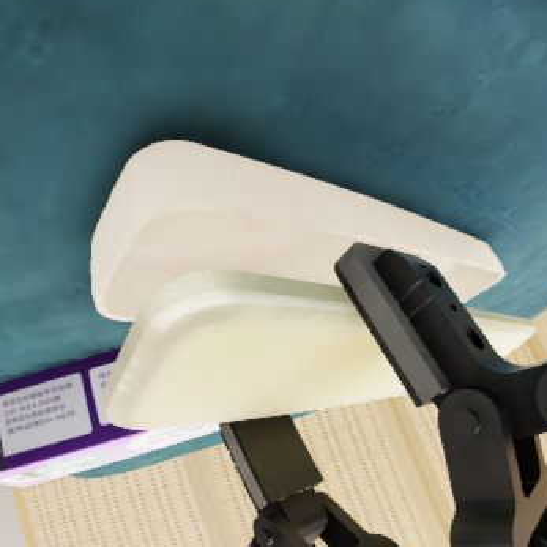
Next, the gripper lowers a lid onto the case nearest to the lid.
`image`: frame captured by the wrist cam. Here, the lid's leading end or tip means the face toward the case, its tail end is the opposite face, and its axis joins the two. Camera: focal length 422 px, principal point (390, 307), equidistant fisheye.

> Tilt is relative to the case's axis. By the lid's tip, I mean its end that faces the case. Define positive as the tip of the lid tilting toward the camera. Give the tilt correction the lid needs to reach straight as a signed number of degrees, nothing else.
7.1

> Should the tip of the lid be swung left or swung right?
It should be swung right.
